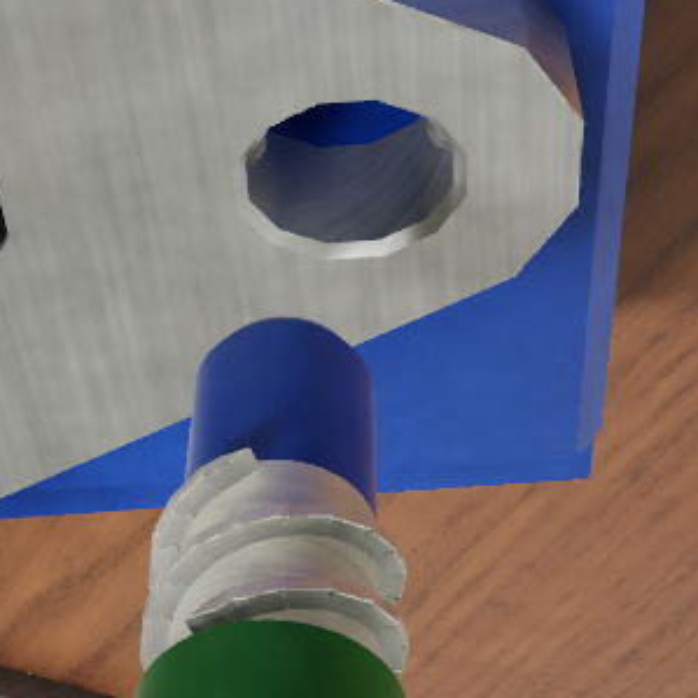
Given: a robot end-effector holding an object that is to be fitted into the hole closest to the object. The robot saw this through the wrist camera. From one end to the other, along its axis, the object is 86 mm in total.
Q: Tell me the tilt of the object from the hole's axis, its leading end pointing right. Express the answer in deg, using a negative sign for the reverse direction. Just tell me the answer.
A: 3

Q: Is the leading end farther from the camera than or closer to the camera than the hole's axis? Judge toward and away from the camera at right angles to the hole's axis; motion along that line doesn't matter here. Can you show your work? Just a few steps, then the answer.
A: Leading end at (285, 371), hole at (351, 182)
Gap along the axis ≈ 26.2 mm
Pushed straight in, it lands at (273, 157)
Its miss has a component of 31.1 px closer to the camera
Scale that way ≈ 6.84 px/mm
Offset = 31.1 / 6.84 = 4.5 mm
=> closer

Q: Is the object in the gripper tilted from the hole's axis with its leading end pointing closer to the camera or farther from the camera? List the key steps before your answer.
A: If it were straight, the object would be seen about 53° from end-on
It's seen about 39° from end-on
Its back end leans 53 - 39 = 14° closer to the camera, so its leading end points farther from the camera
=> farther
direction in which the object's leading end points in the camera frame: [0.02, -0.54, 0.84]
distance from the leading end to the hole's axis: 8.8 mm
